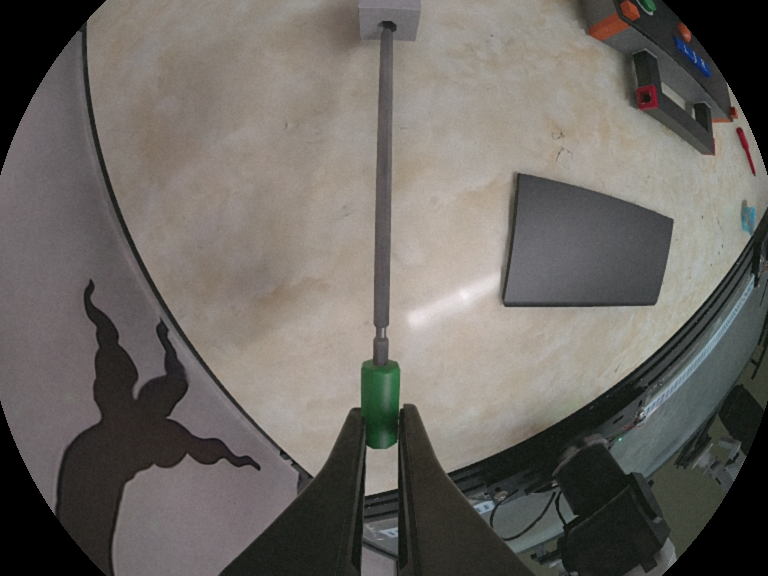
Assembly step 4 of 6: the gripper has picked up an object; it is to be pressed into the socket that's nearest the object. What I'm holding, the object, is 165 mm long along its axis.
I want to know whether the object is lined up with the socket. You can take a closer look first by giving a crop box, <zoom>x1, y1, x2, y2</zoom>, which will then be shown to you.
<zoom>340, 10, 440, 110</zoom>
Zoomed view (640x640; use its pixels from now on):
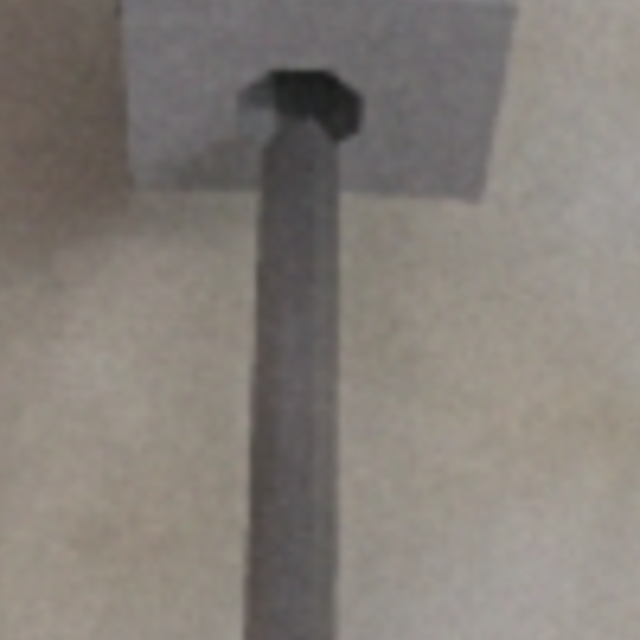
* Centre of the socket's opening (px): x=299, y=111
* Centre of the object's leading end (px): x=300, y=125
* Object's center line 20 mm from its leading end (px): x=296, y=319
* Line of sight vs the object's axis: 40.9°
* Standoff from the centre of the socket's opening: 3.6 mm
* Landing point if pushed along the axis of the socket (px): x=301, y=94
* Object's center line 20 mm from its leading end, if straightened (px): x=295, y=321
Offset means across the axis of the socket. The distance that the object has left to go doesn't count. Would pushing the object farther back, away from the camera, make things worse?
No
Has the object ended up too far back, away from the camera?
No
